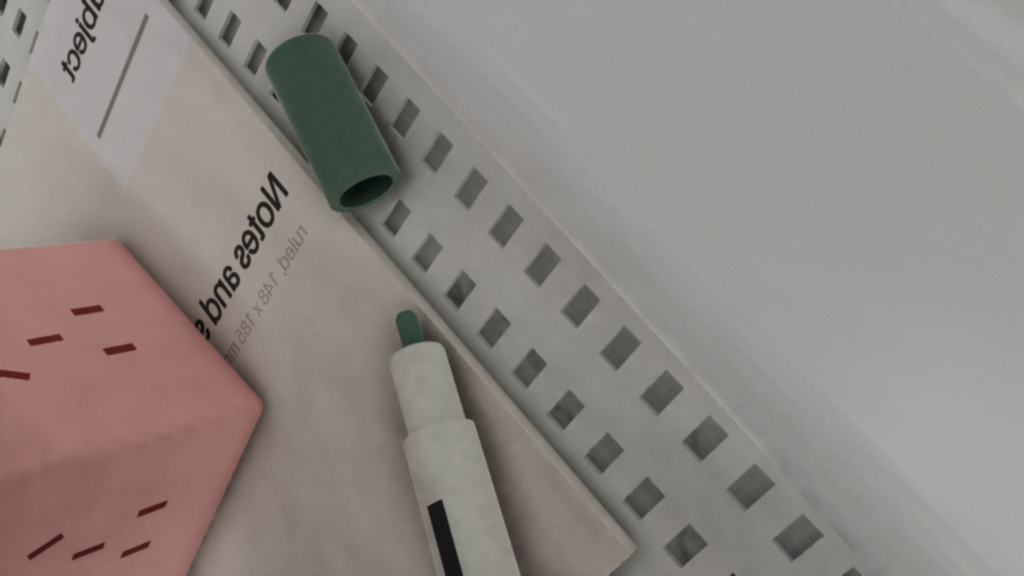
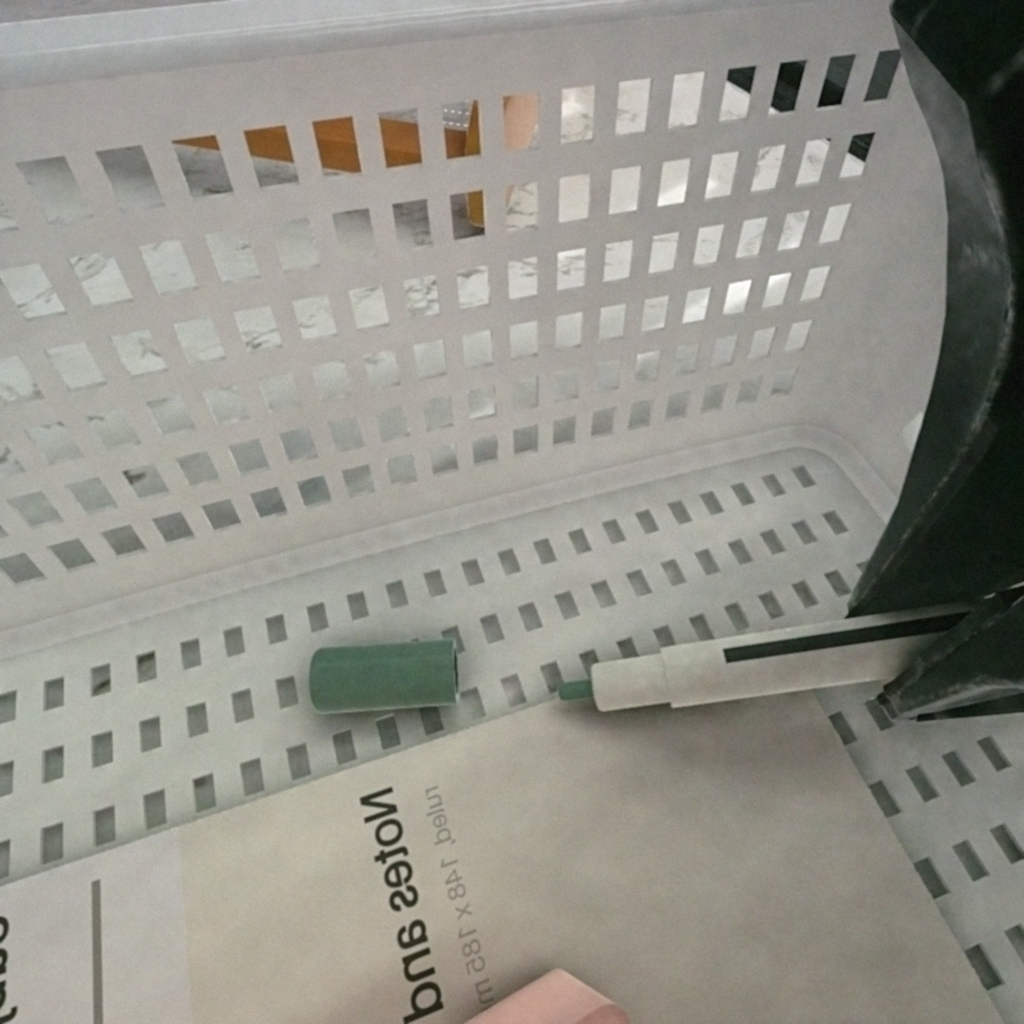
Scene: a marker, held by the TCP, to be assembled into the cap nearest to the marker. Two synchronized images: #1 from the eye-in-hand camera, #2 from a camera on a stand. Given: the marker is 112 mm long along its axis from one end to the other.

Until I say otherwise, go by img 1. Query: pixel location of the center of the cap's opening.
(366, 191)

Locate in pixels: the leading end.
(404, 312)

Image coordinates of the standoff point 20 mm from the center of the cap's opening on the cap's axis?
(415, 289)

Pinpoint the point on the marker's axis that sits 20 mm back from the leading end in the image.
(434, 416)

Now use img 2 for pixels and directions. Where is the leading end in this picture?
(557, 693)

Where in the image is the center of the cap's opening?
(455, 670)

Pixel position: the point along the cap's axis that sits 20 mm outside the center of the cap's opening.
(548, 664)

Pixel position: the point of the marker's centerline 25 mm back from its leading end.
(675, 675)

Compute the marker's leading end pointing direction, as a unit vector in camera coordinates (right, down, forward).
[-0.96, 0.19, 0.18]

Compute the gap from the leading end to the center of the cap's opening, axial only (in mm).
22 mm

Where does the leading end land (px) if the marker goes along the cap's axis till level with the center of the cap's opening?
(457, 700)

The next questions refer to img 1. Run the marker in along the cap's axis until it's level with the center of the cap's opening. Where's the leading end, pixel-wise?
(354, 209)

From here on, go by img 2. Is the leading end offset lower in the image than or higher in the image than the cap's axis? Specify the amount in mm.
Lower, 6 mm

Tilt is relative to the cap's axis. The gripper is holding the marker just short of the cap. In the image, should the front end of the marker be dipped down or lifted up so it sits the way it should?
up

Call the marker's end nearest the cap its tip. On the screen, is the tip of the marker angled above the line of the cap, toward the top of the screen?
No

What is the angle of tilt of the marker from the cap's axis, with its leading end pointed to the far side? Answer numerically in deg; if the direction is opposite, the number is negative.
14

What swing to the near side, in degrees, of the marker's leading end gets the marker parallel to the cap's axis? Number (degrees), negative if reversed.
14
